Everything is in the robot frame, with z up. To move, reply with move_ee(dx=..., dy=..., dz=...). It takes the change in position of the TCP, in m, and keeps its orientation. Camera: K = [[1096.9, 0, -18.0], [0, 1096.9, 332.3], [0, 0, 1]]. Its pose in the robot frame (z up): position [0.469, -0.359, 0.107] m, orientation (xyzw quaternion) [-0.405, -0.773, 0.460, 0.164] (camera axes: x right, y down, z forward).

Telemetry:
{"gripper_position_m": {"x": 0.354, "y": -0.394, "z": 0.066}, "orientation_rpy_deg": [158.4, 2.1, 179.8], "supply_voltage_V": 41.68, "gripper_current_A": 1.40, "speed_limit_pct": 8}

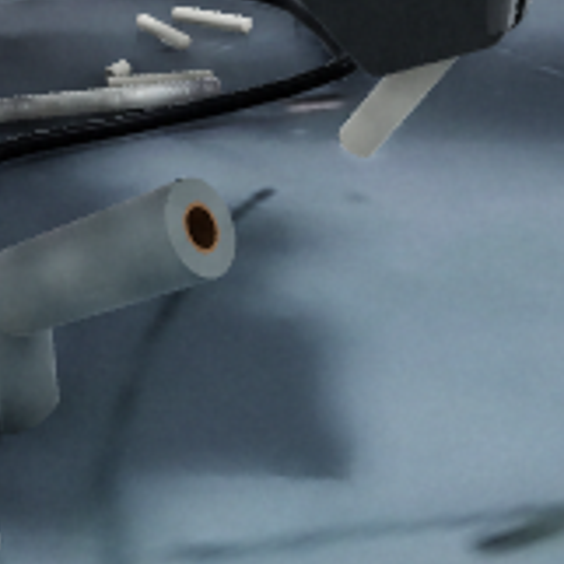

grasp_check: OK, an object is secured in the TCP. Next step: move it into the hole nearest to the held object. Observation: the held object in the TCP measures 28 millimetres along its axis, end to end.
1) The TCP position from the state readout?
{"x": 0.354, "y": -0.394, "z": 0.066}

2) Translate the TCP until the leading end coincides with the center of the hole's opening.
move_ee(dx=0.002, dy=-0.018, dz=-0.014)
